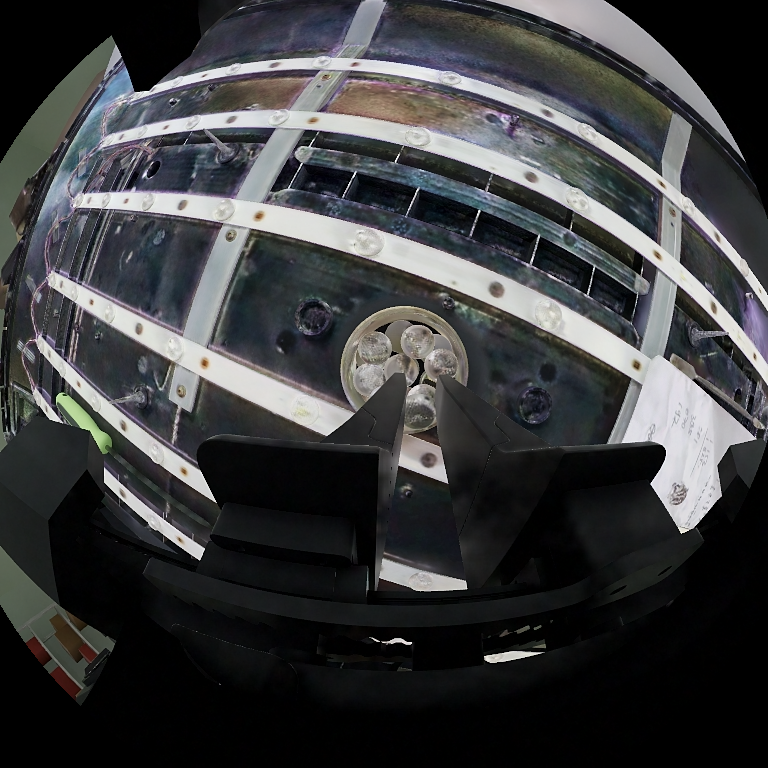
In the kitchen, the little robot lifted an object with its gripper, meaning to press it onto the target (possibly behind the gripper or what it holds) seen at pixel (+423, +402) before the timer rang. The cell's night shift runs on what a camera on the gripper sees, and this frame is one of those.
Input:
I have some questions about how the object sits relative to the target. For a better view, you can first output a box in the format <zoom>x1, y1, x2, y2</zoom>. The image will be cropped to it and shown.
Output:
<zoom>360, 360, 460, 460</zoom>
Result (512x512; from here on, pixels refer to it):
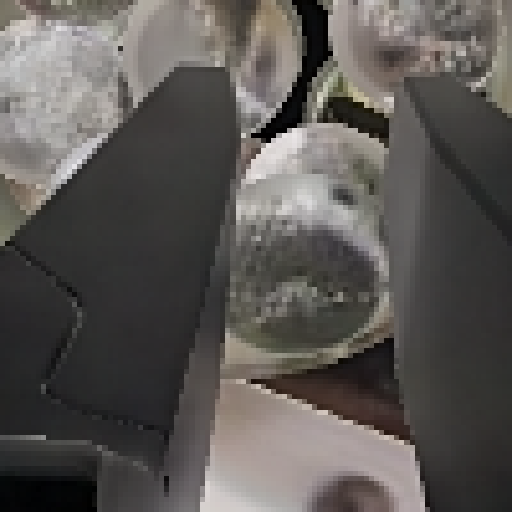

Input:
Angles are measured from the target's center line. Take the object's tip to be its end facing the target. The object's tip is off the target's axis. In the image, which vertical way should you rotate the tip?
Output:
Down

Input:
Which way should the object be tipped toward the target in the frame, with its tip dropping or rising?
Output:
dropping
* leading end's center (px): [295, 260]
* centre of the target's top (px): [325, 215]
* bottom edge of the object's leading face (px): [291, 347]
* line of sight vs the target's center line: 9°
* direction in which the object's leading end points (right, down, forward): [0.04, -0.42, 0.91]

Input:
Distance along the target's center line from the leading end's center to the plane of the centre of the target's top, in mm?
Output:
Can't tell exactly from nearly end-on: probably 8 to 23 mm. A side view would help.
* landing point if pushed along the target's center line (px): [292, 222]
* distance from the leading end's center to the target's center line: 3.0 mm
